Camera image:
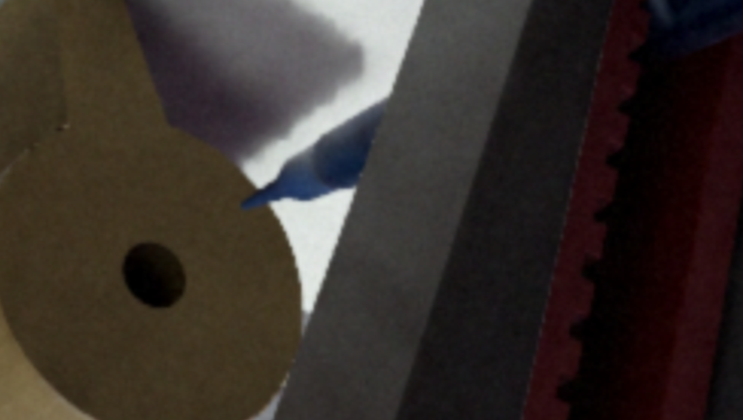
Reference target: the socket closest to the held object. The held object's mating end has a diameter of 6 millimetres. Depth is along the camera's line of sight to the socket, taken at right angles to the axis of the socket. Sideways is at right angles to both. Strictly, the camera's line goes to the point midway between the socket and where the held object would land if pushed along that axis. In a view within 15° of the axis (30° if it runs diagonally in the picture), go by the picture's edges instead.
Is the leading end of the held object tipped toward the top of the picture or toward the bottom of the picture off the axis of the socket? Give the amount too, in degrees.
4° up

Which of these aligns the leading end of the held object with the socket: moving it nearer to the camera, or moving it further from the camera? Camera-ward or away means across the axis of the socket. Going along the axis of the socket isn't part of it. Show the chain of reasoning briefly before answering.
Leading end at (245, 205), socket at (154, 274)
Gap along the axis ≈ 10.8 mm
Pushed straight in, it lands at (195, 242)
Its miss has a component of 52.5 px further from the camera
Scale that way ≈ 7.59 px/mm
Offset = 52.5 / 7.59 = 6.9 mm
Answer: nearer

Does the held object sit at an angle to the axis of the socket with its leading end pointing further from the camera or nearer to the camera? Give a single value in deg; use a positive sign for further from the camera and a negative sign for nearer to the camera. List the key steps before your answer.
Leading end at (245, 205)
30 mm back along its center line: (353, 153)
If it were straight, that would be at (403, 87)
The difference has a component of 69.0 px nearer to the camera
At about 7.81 px/mm, that's 69.0 / 7.81 = 8.8 mm
Its tail end leans asin(8.8 / 30) = 17° that way, so its leading end points further from the camera
Answer: +17

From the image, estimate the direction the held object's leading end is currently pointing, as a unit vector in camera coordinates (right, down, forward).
[-0.46, 0.18, 0.87]

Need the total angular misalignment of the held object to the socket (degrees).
18
